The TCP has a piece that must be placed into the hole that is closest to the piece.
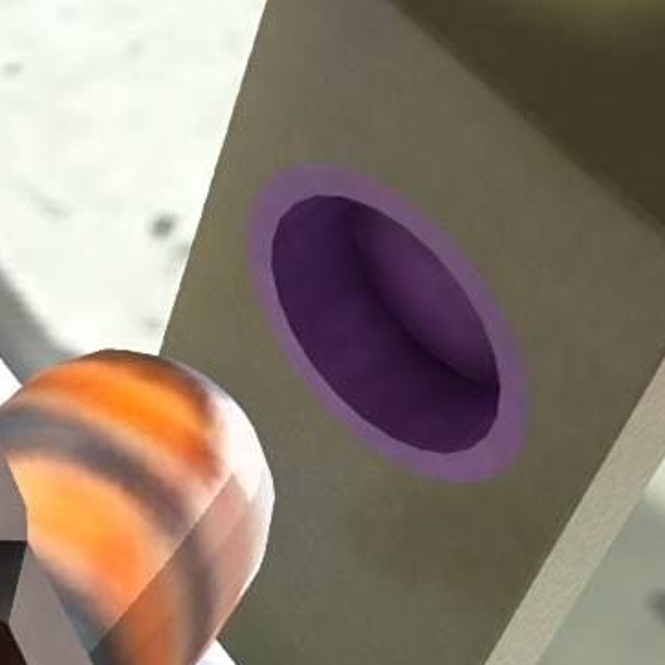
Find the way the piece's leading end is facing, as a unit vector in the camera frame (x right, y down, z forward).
[0.57, -0.71, 0.41]
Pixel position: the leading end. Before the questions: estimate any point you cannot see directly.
(201, 406)
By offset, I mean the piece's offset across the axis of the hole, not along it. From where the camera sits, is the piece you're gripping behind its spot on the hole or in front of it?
In front
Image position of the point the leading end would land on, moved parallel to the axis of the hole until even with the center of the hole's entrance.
(382, 264)
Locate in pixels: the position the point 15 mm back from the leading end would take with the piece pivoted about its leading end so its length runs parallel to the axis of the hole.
(82, 499)
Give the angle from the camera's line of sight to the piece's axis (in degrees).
63°
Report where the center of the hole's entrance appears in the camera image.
(382, 326)
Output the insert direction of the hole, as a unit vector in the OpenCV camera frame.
[0.68, -0.57, 0.46]
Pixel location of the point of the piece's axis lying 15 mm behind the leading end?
(102, 524)
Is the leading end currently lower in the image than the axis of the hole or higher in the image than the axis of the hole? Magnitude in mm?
higher, 4.6 mm
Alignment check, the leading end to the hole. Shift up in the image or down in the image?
down
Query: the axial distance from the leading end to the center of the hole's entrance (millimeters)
24.4 mm
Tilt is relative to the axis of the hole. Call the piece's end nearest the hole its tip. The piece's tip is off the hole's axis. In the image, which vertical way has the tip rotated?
Up
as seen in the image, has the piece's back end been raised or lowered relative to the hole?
it's been lowered.
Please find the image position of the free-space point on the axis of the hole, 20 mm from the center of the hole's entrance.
(239, 441)
